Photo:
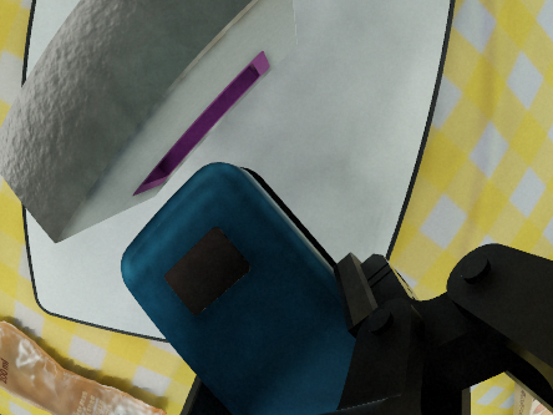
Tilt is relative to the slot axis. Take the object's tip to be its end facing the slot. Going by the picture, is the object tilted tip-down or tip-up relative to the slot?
tip-up

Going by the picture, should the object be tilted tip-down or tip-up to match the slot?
tip-down

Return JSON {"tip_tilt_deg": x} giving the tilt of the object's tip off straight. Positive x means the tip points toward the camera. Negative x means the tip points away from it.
{"tip_tilt_deg": -12}

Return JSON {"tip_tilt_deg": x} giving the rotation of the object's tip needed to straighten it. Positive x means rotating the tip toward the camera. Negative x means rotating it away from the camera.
{"tip_tilt_deg": 12}

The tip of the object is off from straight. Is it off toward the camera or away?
away

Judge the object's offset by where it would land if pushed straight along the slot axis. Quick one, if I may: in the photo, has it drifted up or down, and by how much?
Down, 27.1 mm

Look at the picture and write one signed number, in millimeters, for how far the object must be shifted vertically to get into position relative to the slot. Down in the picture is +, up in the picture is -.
-27.1 mm

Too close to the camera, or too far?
Too close.
